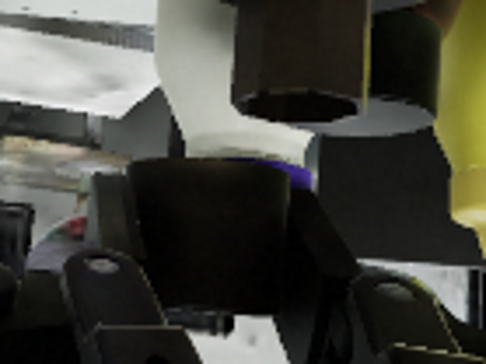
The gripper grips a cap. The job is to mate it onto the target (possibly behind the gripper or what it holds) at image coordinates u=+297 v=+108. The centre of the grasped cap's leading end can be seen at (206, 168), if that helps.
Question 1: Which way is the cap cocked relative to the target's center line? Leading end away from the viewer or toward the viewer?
Toward

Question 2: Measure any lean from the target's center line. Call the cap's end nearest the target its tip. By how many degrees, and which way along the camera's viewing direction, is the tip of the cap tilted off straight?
4° toward the camera
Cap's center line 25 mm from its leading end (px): (197, 301)
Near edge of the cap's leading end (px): (203, 157)
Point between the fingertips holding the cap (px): (192, 225)
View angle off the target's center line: 74 degrees
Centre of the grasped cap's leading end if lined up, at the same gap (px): (293, 176)
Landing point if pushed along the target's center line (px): (211, 101)
